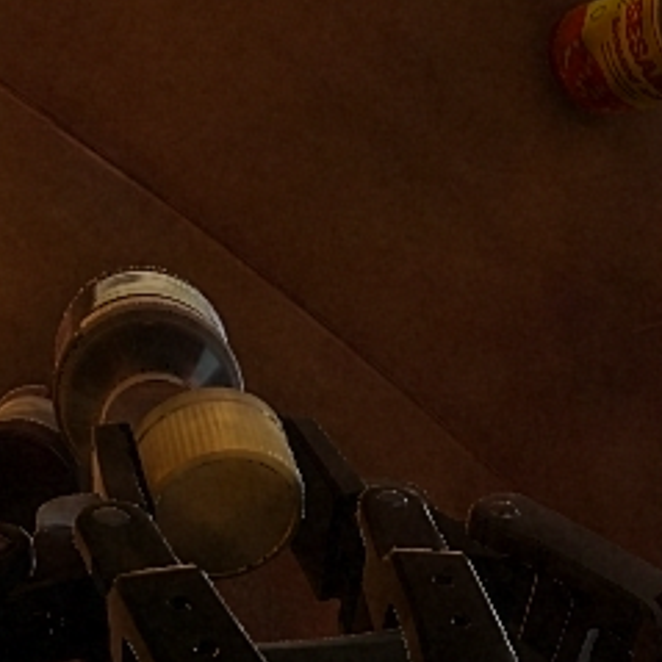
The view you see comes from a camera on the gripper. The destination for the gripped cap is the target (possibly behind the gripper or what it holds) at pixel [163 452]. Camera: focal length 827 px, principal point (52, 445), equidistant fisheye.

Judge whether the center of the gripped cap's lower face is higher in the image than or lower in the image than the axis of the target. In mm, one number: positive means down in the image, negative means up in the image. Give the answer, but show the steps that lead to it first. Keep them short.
Leading end at (206, 457), target at (163, 452)
Gap along the axis ≈ 13.1 mm
Pushed straight on, it lands at (200, 442)
Its miss has a component of 11.3 px up in the image
Scale that way ≈ 4.46 px/mm
Offset = 11.3 / 4.46 = 2.5 mm
Answer: -2.5
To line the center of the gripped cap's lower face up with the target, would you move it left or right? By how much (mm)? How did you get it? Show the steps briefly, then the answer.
Leading end at (206, 457), target at (163, 452)
Gap along the axis ≈ 13.1 mm
Pushed straight on, it lands at (200, 442)
Its miss has a component of 36.2 px right
Scale that way ≈ 4.56 px/mm
Offset = 36.2 / 4.56 = 7.9 mm
Answer: left, 7.9 mm
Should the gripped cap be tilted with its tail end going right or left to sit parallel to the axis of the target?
left
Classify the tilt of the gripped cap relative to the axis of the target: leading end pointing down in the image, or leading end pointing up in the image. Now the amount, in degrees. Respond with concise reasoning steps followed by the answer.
Leading end at (206, 457)
20 mm back along its center line: (223, 522)
If it were straight, that would be at (218, 485)
The difference has a component of 38.7 px down in the image
At about 5.25 px/mm, that's 38.7 / 5.25 = 7.4 mm
Its tail end leans asin(7.4 / 20) = 22° that way, so its leading end points up in the image
Answer: up, 22°
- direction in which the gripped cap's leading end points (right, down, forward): [-0.01, -0.58, 0.81]
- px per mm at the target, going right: 4.6
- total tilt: 22°
